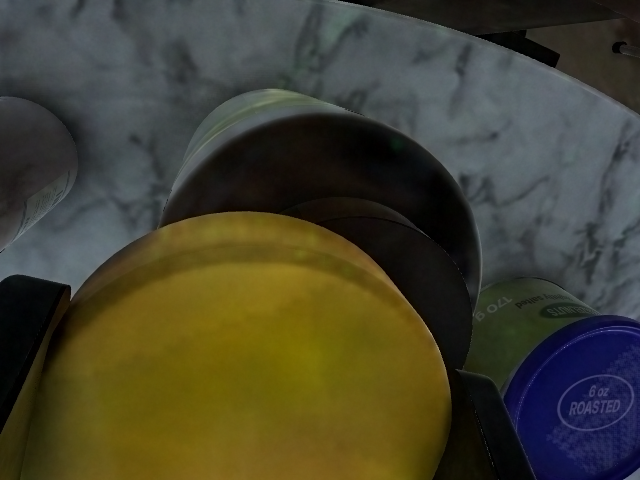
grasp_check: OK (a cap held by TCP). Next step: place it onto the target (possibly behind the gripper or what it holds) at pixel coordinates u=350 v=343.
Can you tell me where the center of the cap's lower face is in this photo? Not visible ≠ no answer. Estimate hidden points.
(242, 387)

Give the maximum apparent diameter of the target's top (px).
262 px

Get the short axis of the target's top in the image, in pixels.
227 px

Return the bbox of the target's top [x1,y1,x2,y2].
[217, 216, 472, 453]

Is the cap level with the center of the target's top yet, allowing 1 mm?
No

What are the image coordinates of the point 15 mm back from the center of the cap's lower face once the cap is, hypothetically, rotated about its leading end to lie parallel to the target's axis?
(247, 454)

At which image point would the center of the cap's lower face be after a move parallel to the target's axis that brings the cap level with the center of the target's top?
(239, 336)

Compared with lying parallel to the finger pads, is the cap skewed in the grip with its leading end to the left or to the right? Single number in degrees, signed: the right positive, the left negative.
0

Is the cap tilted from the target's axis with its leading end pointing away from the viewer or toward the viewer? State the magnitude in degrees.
Toward, 1 deg

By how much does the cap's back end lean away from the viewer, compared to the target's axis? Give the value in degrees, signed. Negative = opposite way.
1

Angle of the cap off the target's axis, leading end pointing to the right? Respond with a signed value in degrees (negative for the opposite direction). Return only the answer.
0

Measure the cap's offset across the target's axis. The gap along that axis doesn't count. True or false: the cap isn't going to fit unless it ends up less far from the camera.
False

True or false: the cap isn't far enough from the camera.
True

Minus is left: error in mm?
-19.1 mm

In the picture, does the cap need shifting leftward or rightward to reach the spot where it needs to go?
It needs shifting rightward.

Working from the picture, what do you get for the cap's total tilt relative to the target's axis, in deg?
1 deg
